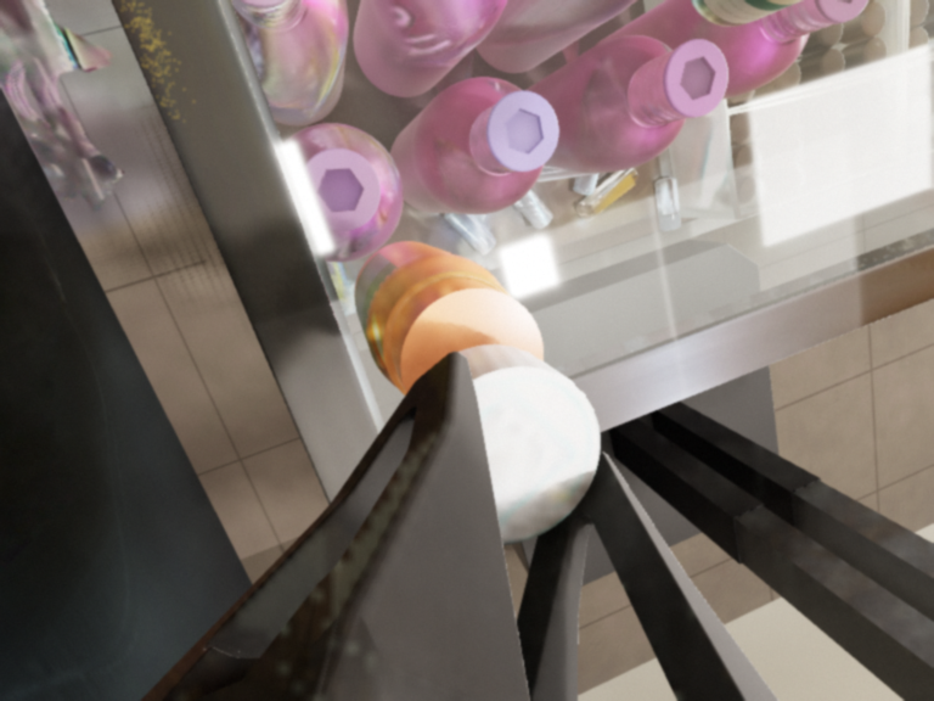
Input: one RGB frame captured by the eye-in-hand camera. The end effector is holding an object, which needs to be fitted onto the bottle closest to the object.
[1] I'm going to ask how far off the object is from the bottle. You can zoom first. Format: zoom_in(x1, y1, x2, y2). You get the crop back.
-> zoom_in(260, 250, 660, 650)
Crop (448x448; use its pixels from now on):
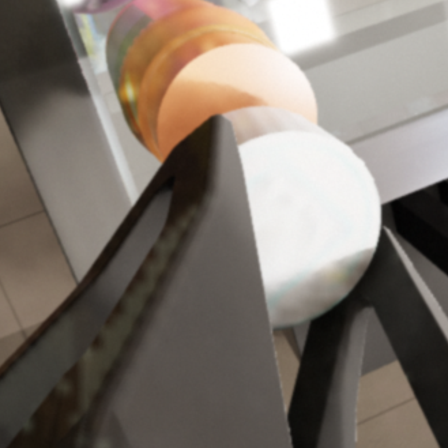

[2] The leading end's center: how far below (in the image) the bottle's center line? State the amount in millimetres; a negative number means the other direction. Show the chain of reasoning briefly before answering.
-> Leading end at [252, 197], bottle at [239, 126]
Gap along the axis ≈ 13.4 mm
Pushed straight on, it lands at [237, 176]
Its miss has a component of 50.2 px down in the image
Scale that way ≈ 4.03 px/mm
Offset = 50.2 / 4.03 = 12.5 mm
Answer: +12.5
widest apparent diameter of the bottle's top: 166 px
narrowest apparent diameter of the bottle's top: 153 px
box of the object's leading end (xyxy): [158, 104, 340, 283]
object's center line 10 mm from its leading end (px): [267, 215]
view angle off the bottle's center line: 22°
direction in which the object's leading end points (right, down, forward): [-0.26, -0.25, 0.93]
